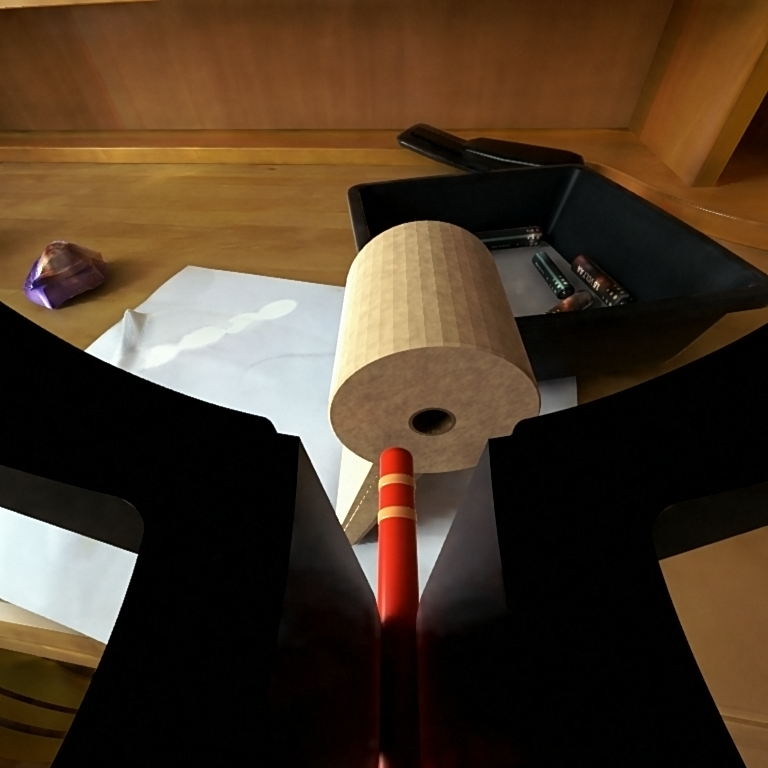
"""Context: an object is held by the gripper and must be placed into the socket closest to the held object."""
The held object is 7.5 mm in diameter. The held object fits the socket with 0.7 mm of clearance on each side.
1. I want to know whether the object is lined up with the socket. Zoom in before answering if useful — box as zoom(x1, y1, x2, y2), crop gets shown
zoom(250, 360, 510, 620)
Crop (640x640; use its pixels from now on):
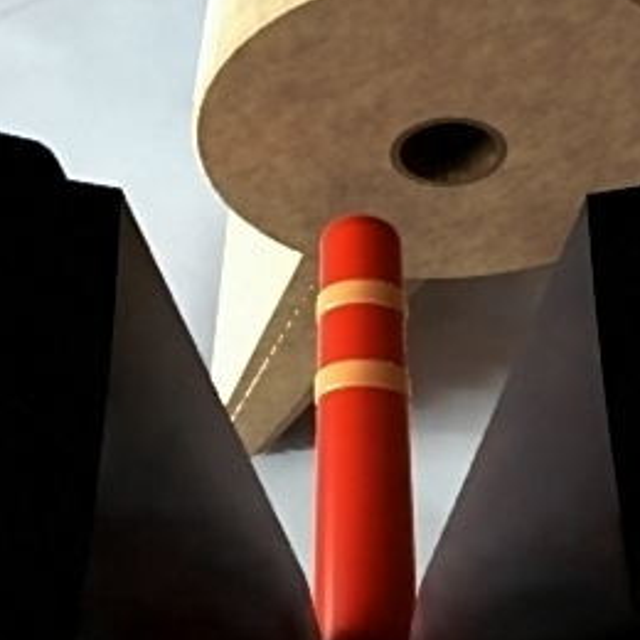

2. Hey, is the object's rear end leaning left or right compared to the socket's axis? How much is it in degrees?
0°

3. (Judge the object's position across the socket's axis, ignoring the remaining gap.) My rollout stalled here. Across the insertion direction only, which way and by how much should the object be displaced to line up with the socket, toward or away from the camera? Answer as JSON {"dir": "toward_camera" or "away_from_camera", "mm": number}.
{"dir": "toward_camera", "mm": 3.2}
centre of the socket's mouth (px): [448, 153]
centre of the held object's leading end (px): [361, 229]
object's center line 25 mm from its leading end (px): [364, 533]
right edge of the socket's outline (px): [498, 151]
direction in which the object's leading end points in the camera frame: [0.01, -0.75, 0.66]
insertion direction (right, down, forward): [0.02, -0.74, 0.67]
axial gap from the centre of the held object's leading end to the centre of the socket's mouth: 5.7 mm
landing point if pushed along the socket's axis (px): [360, 176]
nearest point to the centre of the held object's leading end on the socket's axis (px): [453, 207]
